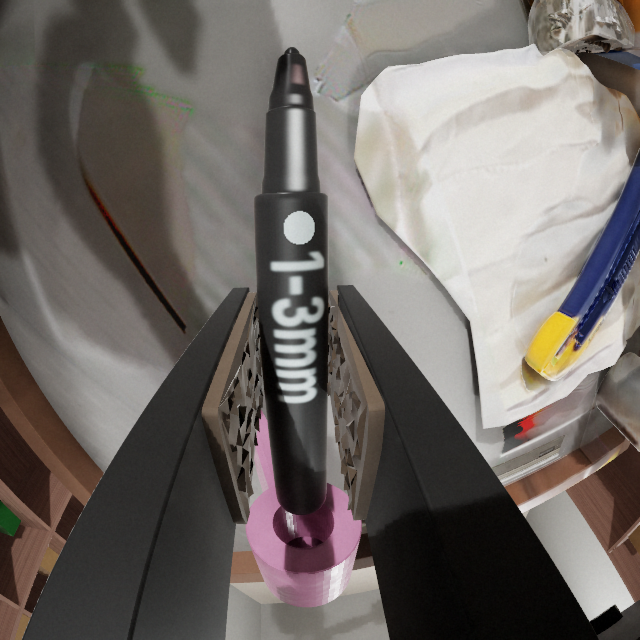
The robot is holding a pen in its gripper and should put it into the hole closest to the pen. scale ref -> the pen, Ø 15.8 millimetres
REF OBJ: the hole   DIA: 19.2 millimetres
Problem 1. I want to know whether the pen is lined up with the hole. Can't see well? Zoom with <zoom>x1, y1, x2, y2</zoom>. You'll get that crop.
<zoom>190, 340, 440, 590</zoom>
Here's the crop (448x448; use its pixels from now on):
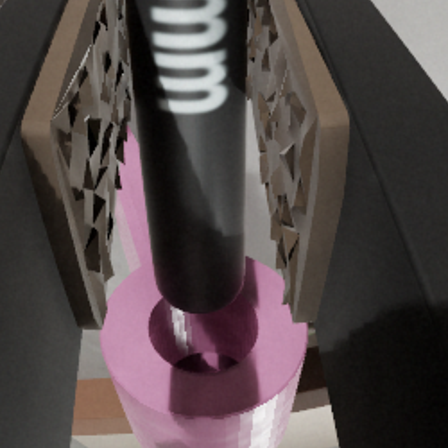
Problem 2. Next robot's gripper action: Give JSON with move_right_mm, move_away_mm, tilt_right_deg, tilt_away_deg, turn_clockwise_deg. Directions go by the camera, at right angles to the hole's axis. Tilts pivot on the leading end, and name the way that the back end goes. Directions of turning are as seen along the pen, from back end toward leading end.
{"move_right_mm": 0.1, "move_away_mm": -7.5, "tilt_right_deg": 0, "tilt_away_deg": -6, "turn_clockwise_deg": 0}
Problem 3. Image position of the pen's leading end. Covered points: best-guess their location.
[200, 284]
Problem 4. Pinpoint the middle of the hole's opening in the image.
[203, 325]
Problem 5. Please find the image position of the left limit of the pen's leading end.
[157, 285]
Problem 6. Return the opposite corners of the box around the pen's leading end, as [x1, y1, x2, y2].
[157, 254, 242, 317]
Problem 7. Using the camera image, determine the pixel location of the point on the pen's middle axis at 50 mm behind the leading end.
[188, 36]
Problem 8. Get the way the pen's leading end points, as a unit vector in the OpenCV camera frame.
[0.00, 0.95, 0.31]
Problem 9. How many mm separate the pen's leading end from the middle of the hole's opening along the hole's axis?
2.6 mm
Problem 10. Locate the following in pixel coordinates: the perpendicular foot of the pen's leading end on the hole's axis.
[202, 318]
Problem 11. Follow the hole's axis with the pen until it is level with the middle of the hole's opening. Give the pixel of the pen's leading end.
[200, 292]
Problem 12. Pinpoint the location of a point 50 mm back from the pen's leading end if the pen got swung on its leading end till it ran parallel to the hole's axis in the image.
[189, 57]
